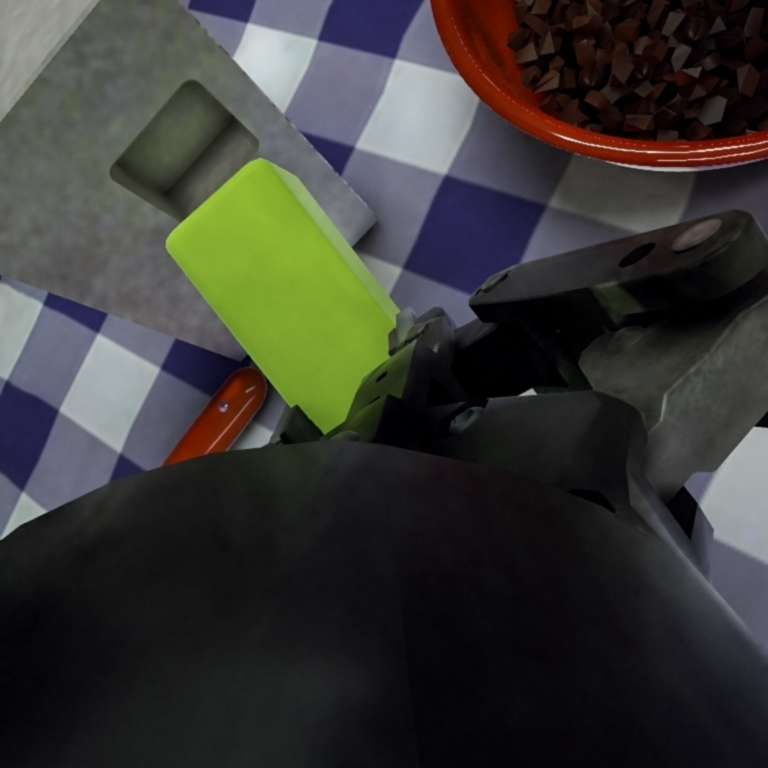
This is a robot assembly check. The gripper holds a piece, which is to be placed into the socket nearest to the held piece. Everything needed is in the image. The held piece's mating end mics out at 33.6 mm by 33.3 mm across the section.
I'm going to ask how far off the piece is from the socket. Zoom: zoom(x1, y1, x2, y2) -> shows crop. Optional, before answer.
zoom(20, 0, 490, 470)
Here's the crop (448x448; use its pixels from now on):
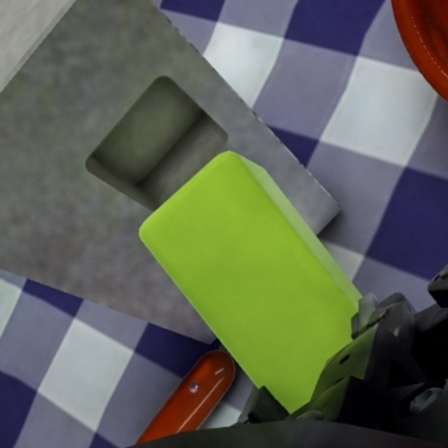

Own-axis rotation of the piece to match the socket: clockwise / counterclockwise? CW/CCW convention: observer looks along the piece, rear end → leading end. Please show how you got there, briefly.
Across its leading end, its midline runs from [158, 231] to [244, 155]
Matched to the socket, that would run from [157, 231] to [245, 155]
So it's rolled about 2° counterclockwise
Final answer: clockwise

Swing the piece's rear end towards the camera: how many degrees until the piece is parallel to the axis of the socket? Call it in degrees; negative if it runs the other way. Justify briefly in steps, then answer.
If it were straight, the piece would be seen about 47° from end-on
It's seen about 73° from end-on
Its rear end leans 73 - 47 = 26° farther from the camera, so its leading end points closer to the camera
Final answer: 26

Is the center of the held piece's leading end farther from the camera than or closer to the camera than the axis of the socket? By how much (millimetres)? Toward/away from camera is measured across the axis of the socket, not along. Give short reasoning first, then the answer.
Leading end at [200, 194], socket at [161, 151]
Gap along the axis ≈ 24.2 mm
Pushed straight in, it lands at [157, 144]
Its miss has a component of 7.2 px closer to the camera
Scale that way ≈ 2.8 px/mm
Offset = 7.2 / 2.8 = 2.6 mm
Final answer: closer, 2.6 mm

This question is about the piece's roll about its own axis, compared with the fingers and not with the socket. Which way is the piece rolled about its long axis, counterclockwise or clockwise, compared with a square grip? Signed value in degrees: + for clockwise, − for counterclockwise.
-1

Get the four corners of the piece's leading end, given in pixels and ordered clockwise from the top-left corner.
[130, 229], [224, 144], [260, 164], [181, 233]

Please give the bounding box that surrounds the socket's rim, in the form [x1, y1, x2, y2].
[79, 70, 232, 216]

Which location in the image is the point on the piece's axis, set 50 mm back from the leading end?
[312, 338]

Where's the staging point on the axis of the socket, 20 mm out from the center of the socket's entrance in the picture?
[195, 191]

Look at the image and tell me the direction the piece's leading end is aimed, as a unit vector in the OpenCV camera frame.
[-0.61, -0.79, -0.06]

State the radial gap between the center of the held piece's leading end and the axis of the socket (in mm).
2.6 mm
